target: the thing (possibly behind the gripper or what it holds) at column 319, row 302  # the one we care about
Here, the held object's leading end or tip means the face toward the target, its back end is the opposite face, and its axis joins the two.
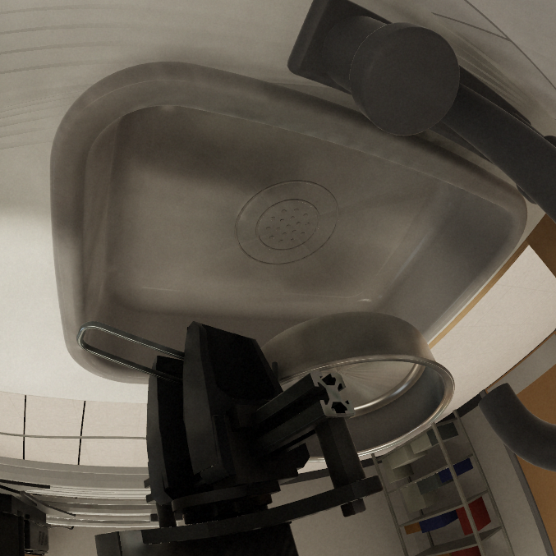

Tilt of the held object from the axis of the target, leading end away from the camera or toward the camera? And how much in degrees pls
away, 11 degrees
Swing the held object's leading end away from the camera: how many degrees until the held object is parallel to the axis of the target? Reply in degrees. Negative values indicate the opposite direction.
-11
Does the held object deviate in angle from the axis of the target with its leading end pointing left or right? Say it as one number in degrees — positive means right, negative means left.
+7
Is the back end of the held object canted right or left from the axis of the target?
left
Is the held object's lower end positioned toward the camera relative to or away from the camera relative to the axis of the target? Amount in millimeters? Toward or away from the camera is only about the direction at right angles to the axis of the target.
away, 14.1 mm
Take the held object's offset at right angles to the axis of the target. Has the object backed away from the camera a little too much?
Yes
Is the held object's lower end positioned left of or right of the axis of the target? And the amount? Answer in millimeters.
left, 3.4 mm
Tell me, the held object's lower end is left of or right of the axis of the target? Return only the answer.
left
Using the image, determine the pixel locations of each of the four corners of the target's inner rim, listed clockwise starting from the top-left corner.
(83, 82), (532, 219), (391, 371), (83, 376)
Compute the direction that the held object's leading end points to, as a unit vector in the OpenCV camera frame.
[-0.03, -0.62, 0.78]
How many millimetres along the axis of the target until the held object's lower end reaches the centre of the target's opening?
32.1 mm
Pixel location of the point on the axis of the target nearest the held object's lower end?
(340, 357)
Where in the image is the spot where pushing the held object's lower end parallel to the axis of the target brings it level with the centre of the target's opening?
(318, 318)
